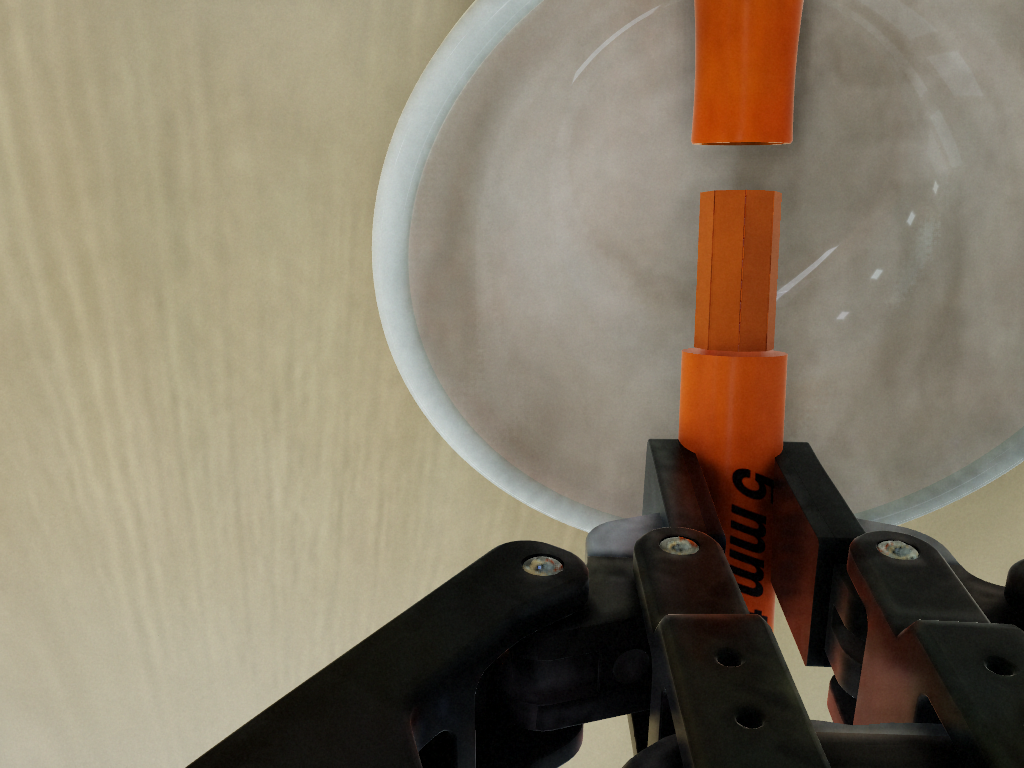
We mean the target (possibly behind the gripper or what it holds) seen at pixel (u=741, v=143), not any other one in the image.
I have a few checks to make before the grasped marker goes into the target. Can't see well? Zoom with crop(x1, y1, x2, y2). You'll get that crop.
crop(550, 20, 950, 420)
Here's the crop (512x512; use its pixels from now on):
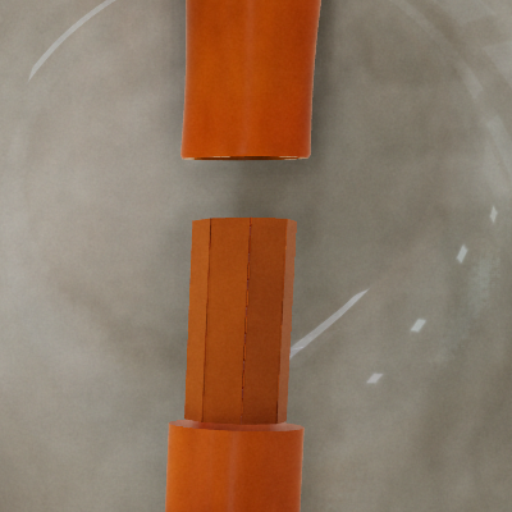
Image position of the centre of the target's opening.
(244, 158)
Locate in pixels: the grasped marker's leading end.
(244, 221)
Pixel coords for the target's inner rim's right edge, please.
(300, 158)
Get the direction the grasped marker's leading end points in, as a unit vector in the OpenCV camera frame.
[0.02, -0.99, -0.13]
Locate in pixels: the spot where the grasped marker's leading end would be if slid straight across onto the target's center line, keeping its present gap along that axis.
(241, 220)
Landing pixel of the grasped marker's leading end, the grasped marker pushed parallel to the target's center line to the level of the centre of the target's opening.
(247, 155)
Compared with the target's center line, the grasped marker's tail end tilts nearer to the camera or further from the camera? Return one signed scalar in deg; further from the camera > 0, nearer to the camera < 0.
-5
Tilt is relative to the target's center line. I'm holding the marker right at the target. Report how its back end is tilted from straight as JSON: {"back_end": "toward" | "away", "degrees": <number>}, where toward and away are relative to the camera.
{"back_end": "toward", "degrees": 5}
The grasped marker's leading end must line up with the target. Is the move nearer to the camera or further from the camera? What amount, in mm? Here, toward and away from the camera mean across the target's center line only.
Unclear from this view: somewhere between 7.0 mm nearer and 14.0 mm further. A closer look or another angle would help.
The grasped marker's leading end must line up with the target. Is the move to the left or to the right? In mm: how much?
Left, 0.4 mm
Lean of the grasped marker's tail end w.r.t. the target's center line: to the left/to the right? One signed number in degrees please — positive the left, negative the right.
0
